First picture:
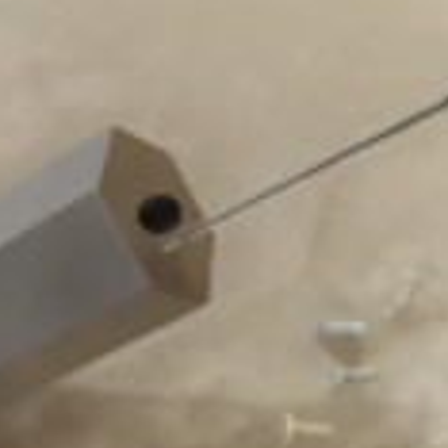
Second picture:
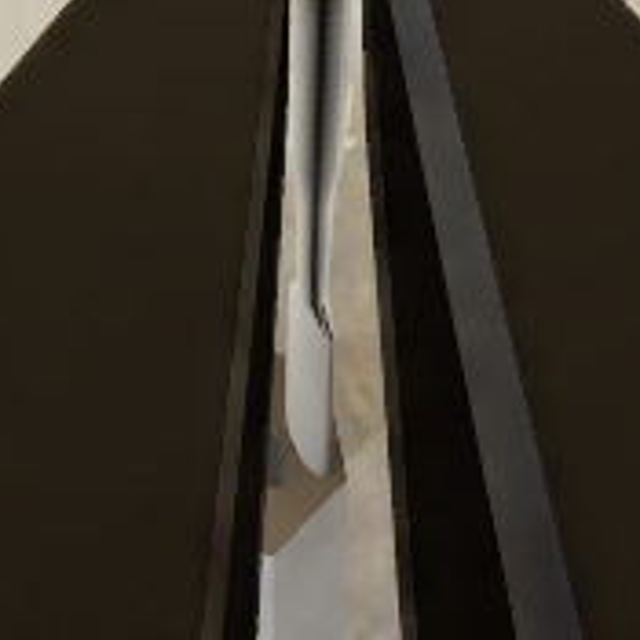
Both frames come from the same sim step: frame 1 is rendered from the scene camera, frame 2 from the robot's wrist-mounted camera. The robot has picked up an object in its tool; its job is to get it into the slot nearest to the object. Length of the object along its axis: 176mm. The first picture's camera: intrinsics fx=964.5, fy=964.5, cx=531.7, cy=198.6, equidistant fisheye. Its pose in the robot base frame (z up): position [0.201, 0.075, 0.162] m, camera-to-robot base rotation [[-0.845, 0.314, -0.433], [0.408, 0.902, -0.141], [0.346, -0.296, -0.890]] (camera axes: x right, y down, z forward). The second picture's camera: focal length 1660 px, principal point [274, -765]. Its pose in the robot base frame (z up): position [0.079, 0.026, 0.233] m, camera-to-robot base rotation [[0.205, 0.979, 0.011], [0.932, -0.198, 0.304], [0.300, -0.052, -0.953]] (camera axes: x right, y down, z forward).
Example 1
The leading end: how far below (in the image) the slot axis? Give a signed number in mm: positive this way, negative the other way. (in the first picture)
+2.8
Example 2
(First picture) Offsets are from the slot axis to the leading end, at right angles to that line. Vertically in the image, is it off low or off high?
Low
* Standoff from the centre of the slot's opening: 0.5 mm
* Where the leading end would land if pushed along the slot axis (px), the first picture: [154, 252]
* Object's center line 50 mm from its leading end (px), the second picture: [315, 177]
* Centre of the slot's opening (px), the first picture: [160, 213]
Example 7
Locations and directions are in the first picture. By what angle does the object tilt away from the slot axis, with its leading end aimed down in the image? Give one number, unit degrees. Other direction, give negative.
0
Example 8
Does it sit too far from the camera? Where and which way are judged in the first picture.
No.
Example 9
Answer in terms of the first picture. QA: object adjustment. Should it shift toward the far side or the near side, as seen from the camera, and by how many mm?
Far side, 4.4 mm
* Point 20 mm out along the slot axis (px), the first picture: [343, 115]
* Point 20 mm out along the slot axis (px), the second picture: [251, 340]
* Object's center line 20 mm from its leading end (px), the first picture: [351, 150]
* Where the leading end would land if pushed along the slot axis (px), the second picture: [306, 463]
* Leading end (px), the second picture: [306, 461]
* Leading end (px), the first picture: [159, 249]
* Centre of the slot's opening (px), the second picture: [254, 442]
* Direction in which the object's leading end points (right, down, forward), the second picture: [0.00, 0.84, 0.54]
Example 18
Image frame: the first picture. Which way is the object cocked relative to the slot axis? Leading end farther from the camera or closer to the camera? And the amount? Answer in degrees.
0°
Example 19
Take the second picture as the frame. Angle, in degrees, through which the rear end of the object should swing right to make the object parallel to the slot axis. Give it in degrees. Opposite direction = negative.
-1
